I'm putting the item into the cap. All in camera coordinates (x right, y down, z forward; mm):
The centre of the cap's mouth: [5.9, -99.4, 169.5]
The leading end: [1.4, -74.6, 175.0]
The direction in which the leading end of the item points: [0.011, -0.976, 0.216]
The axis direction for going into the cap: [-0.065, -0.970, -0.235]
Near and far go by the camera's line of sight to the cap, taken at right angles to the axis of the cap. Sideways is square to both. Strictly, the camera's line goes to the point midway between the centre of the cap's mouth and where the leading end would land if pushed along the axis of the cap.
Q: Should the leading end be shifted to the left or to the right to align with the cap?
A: Right

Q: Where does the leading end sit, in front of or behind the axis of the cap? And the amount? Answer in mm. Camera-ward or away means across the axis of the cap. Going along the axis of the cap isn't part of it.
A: In front, 1 mm

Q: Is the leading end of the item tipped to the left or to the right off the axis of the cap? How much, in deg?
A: Right, 3 degrees

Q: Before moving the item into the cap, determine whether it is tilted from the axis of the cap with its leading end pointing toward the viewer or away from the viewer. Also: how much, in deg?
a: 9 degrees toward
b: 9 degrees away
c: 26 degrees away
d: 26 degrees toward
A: c
